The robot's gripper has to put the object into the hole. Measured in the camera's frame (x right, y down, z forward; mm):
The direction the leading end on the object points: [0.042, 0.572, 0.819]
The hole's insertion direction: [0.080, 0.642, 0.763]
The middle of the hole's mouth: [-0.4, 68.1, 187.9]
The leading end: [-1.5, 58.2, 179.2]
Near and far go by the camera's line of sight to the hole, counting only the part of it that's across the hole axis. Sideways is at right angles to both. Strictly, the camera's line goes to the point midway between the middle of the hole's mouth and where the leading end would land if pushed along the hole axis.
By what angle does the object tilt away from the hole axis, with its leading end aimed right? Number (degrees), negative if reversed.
-1
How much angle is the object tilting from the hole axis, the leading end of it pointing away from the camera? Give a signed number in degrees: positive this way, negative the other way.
6
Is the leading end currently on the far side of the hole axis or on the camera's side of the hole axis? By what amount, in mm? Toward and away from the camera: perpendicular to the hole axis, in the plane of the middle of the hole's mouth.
far side, 1.9 mm
